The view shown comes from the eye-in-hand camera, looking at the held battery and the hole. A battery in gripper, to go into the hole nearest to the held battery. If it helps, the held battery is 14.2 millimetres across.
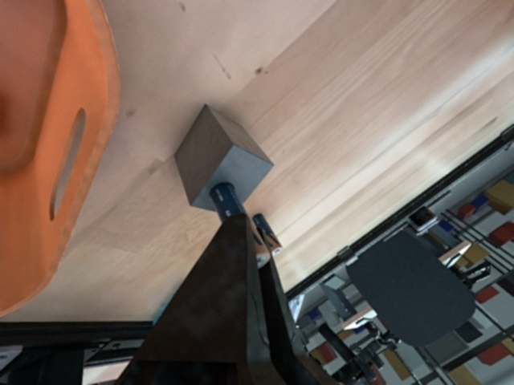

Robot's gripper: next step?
Shift the battery 1.8 mm away from the camera. Then push it straight in.
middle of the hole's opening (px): [222, 192]
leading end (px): [221, 191]
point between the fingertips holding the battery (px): [244, 224]
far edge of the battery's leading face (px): [225, 198]
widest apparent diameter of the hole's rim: 27 px
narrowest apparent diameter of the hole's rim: 19 px
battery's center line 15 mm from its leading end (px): [230, 209]
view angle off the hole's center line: 45.3 degrees
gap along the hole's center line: 0.6 mm
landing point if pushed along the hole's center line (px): [221, 190]
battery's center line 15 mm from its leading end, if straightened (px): [230, 209]
